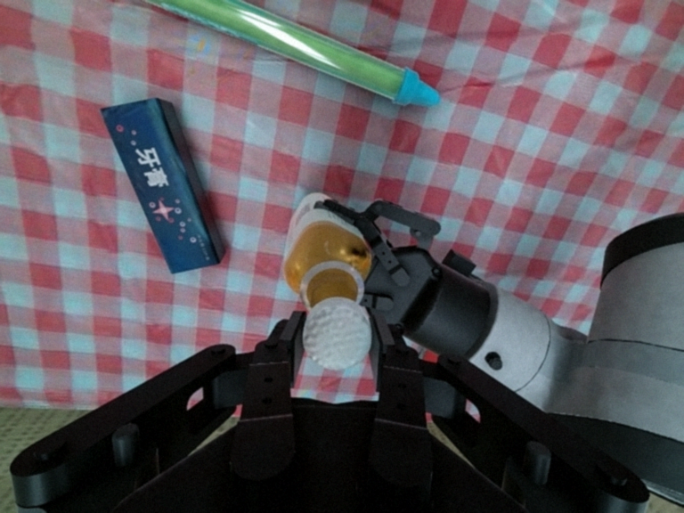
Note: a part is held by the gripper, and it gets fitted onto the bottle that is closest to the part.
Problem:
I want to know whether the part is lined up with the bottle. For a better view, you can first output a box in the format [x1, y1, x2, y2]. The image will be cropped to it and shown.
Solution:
[260, 270, 390, 400]
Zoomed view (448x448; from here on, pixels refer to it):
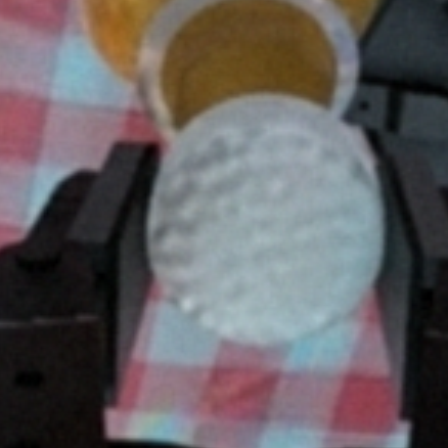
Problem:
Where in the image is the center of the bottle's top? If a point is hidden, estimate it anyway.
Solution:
(254, 104)
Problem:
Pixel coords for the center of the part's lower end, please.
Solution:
(267, 201)
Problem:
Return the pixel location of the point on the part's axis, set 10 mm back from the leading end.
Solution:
(266, 228)
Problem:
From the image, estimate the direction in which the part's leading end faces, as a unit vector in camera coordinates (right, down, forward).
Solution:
[0.00, -0.17, 0.99]
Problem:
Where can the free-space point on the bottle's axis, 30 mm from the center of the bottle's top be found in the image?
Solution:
(273, 209)
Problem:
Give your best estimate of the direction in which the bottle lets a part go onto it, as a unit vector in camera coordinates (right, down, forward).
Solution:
[-0.12, -0.39, 0.91]
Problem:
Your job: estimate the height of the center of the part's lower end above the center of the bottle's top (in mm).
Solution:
23.2 mm
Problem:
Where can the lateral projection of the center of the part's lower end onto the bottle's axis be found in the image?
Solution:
(268, 182)
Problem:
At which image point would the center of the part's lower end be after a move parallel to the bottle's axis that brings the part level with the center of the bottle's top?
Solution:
(253, 121)
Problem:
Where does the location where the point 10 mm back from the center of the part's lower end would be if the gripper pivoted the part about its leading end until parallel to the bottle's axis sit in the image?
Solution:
(274, 242)
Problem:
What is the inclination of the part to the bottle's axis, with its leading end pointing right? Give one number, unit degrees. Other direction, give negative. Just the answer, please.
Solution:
5
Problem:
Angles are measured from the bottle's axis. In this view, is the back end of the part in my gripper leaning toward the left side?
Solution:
Yes
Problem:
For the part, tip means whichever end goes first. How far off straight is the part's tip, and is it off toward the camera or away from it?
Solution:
14°, away from the camera
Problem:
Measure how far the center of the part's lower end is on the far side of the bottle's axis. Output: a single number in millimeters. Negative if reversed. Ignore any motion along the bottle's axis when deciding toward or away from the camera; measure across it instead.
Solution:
3.4
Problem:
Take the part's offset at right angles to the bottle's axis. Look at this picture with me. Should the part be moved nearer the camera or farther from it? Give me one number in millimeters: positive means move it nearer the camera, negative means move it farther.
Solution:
+3.4 mm
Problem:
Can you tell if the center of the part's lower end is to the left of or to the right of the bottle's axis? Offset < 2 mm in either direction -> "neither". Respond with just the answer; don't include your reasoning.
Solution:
neither
